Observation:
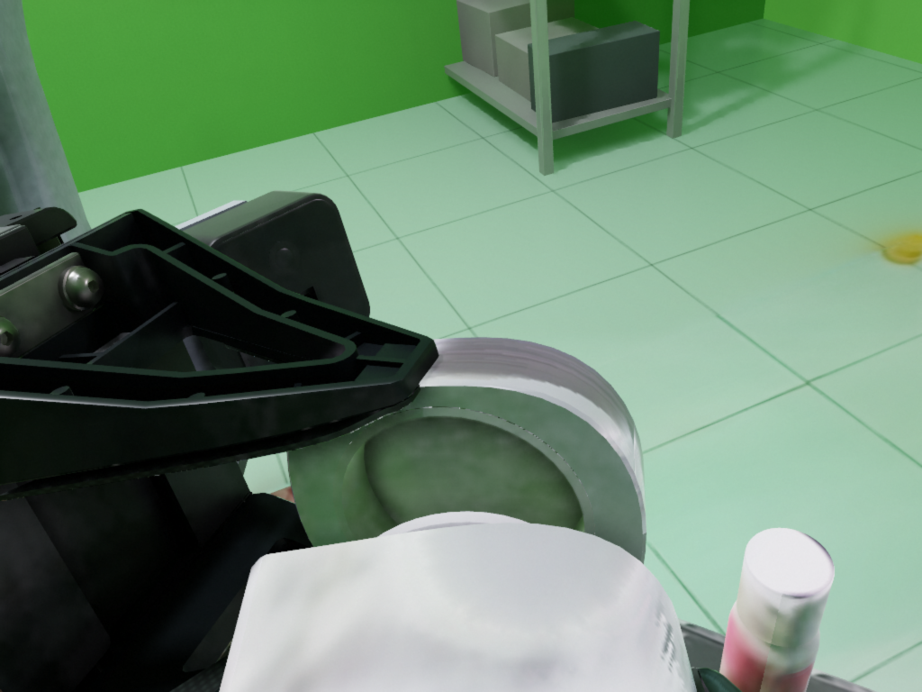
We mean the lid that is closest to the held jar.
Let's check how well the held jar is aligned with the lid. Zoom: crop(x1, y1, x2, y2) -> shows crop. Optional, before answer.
crop(240, 242, 690, 692)
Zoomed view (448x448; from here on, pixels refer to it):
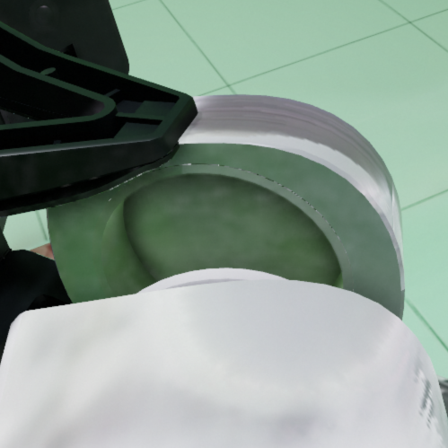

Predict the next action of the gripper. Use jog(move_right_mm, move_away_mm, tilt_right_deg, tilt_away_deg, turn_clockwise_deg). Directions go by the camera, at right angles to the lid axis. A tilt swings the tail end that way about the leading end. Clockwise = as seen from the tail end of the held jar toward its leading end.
jog(-4.5, -3.3, -12, 2, 0)
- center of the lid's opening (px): (218, 277)
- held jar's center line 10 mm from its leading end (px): (225, 424)
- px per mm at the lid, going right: 6.5
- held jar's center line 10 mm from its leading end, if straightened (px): (209, 422)
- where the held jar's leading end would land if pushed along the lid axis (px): (242, 300)
